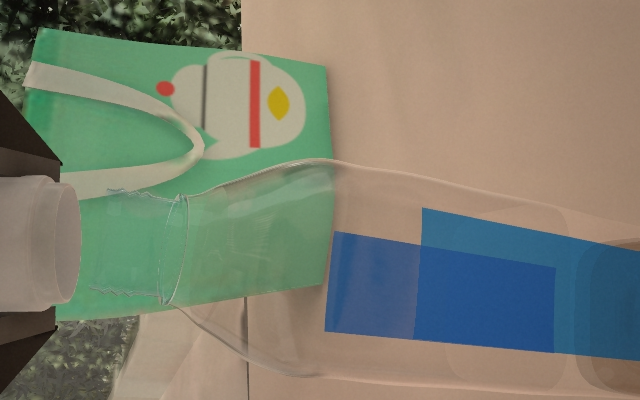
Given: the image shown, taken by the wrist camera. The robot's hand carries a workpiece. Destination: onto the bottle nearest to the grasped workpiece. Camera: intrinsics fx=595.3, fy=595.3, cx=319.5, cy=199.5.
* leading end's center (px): (69, 242)
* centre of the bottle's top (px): (107, 239)
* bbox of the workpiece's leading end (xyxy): [53, 182, 81, 303]
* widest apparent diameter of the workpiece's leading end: 120 px
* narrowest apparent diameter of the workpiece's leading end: 28 px
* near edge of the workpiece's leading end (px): (53, 243)
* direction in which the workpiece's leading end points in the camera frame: [0.98, 0.00, 0.18]
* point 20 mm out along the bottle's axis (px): (18, 226)
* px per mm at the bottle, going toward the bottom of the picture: 4.1
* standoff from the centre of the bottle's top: 8.6 mm
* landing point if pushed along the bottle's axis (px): (105, 247)

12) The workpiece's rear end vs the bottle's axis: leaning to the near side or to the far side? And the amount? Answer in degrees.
13° to the far side

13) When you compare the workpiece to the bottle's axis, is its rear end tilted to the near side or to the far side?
far side

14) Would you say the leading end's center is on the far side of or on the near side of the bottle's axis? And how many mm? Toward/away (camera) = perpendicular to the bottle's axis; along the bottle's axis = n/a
Can't tell exactly from this view: somewhere between 6.0 mm to the near side and 8.0 mm to the far side. I'd look again from closer, or from another side.

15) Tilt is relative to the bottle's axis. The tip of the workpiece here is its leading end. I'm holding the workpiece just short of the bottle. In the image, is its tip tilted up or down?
Up

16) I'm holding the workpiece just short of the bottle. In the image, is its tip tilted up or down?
Up

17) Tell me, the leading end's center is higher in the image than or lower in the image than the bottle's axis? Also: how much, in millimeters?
2.0 mm lower

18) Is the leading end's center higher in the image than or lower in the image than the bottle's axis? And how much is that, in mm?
2.0 mm lower
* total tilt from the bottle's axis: 16°
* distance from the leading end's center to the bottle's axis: 2.0 mm
